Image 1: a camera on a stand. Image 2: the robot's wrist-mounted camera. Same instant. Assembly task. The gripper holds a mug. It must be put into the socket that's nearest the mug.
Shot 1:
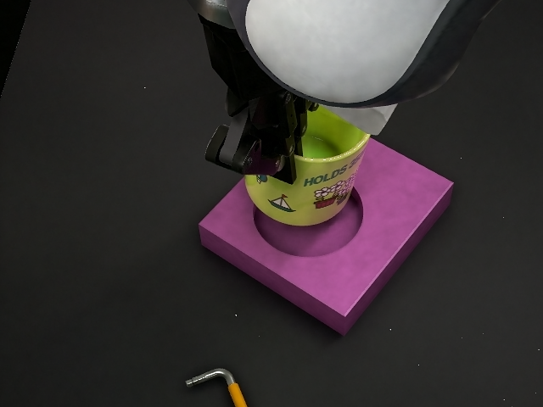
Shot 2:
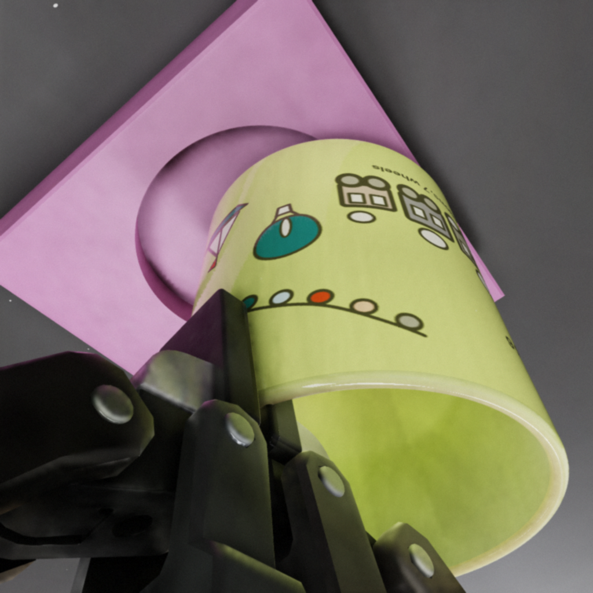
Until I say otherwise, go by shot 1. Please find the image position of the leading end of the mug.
(298, 179)
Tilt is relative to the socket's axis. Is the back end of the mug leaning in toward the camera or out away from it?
toward
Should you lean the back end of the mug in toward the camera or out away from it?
away
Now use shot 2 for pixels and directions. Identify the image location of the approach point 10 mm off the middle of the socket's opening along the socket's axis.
(262, 259)
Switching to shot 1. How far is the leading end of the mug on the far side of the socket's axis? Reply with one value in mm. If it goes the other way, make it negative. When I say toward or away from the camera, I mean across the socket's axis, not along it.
22.6
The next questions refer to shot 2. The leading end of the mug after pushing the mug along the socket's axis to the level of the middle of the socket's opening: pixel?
(324, 237)
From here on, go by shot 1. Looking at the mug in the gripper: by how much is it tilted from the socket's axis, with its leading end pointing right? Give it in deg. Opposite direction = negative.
-7
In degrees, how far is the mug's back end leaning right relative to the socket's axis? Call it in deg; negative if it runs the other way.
7
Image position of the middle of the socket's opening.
(308, 210)
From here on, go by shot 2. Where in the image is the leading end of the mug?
(330, 251)
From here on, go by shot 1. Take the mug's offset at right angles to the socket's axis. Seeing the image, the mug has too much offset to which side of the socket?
The left
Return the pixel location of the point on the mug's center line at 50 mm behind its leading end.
(306, 144)
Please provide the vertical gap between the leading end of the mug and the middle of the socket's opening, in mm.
10.3 mm
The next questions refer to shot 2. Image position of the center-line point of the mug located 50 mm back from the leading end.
(341, 356)
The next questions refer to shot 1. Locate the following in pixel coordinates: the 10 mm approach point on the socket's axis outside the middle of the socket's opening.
(308, 202)
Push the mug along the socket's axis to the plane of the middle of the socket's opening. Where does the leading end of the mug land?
(298, 187)
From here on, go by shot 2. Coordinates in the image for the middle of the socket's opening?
(258, 244)
